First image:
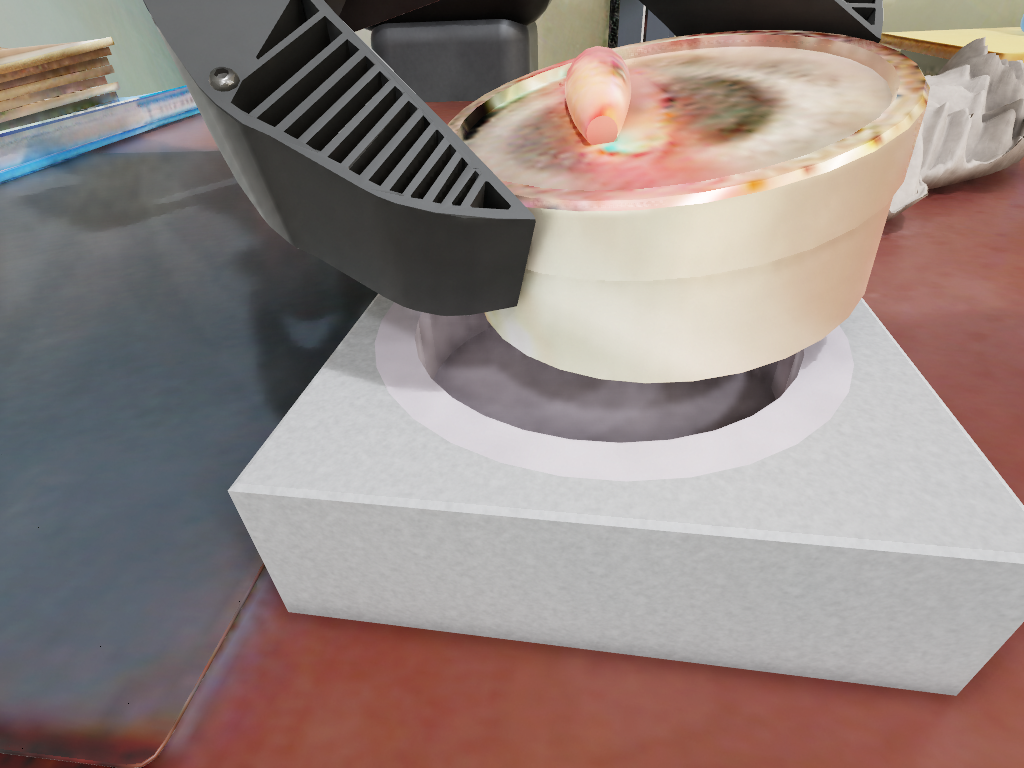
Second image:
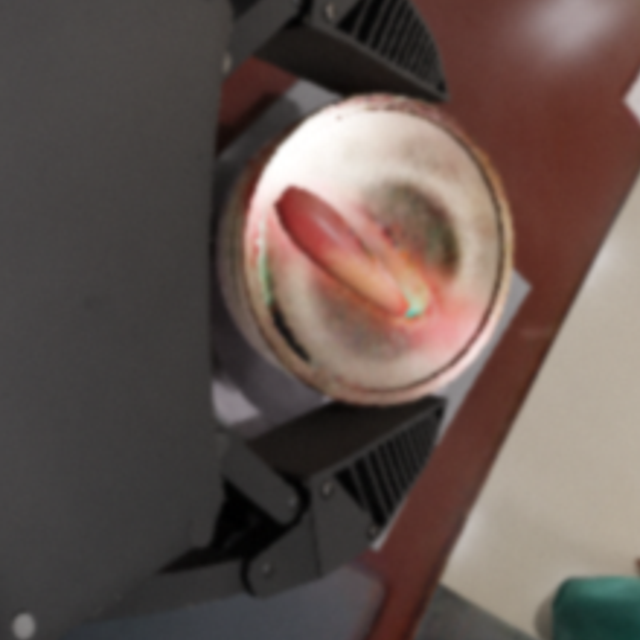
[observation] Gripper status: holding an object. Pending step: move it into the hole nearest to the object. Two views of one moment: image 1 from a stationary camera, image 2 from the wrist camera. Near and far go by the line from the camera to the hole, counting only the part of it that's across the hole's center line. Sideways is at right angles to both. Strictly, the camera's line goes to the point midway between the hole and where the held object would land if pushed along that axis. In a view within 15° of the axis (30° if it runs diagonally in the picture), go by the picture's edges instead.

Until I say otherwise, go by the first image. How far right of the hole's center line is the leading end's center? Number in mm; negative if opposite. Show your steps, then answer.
Leading end at (656,261), hole at (600,317)
Gap along the axis ≈ 8.9 mm
Pushed straight in, it lands at (652,298)
Its miss has a component of 49.8 px right
Scale that way ≈ 4.7 px/mm
Offset = 49.8 / 4.7 = 10.6 mm
=> 10.6
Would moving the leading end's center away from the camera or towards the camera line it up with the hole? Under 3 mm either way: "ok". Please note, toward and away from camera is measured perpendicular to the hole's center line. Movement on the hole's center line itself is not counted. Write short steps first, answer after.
The first image: leading end at (656,261), hole at (600,317)
The second image: leading end at (342,249), hole at (332,304)
Let g be the gap along the axis, d the offset away from the first image's camera, and s the offset to the right in the first image
s ≈ 10.6 mm
In the first image it looks 12.4 mm out along the axis: 0.87 g + 0.49 d - 0.02 s = 12.4
In the second image it looks -14.0 mm across the axis (down is positive): -0.87 d - 0.49 s = -14.0
Solving: g = 8.8 mm, d = 10.1 mm
=> towards
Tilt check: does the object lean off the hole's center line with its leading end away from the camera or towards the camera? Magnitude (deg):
away, 8 degrees
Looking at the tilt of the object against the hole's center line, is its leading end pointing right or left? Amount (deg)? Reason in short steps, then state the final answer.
Leading end at (656,261)
30 mm back along its center line: (655,112)
If it were straight, that would be at (675,104)
The difference has a component of 20.1 px left
At about 5.78 px/mm, that's 20.1 / 5.78 = 3.5 mm
Its tail end leans asin(3.5 / 30) = 7° that way, so its leading end points right
=> right, 7 degrees
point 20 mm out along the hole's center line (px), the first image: (606,225)
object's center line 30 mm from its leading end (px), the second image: (388,250)
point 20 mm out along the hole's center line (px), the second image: (358,295)
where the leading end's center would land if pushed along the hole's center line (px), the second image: (331,255)
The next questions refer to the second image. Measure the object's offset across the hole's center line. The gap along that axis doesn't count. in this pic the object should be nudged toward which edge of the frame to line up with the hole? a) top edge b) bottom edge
b
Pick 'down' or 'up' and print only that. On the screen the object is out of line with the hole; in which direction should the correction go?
down
